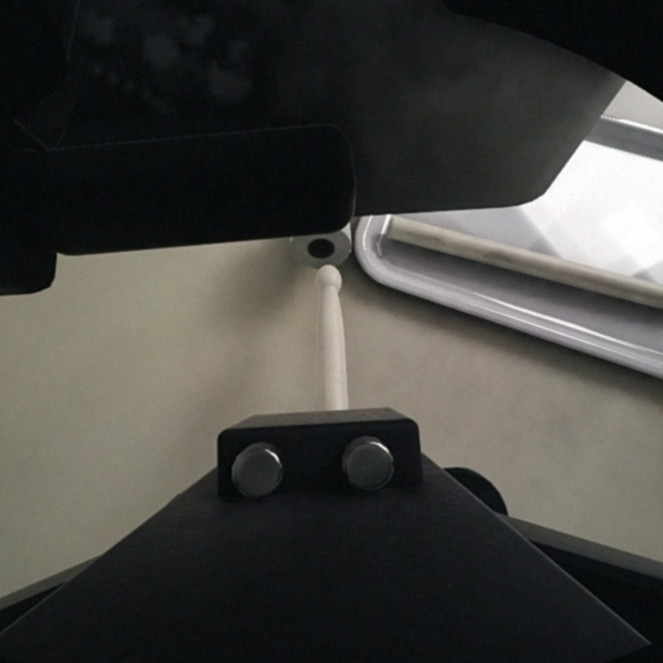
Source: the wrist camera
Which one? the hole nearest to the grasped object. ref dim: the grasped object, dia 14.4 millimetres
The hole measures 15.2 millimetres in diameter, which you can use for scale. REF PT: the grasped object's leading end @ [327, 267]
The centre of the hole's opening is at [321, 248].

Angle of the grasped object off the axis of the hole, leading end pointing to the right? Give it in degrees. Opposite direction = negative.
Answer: 0
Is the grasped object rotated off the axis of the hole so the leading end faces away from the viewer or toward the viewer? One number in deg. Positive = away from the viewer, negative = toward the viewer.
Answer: 0
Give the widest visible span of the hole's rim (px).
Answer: 26 px
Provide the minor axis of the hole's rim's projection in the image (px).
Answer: 19 px
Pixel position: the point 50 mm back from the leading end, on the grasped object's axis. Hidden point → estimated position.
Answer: [330, 345]
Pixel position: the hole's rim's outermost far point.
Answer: [321, 257]
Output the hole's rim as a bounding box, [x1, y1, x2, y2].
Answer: [308, 239, 333, 257]
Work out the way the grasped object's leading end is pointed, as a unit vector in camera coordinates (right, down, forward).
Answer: [-0.03, -0.86, 0.50]
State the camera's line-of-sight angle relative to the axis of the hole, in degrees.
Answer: 45°
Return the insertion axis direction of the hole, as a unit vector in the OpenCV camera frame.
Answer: [-0.04, -0.86, 0.51]
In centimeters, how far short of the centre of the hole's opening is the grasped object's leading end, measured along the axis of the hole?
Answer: 1.45 cm
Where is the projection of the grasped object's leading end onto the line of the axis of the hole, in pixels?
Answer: [321, 267]
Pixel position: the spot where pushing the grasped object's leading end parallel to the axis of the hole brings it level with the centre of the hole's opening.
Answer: [327, 248]
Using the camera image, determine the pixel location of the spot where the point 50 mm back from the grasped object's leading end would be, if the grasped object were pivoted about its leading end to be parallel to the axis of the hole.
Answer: [330, 345]
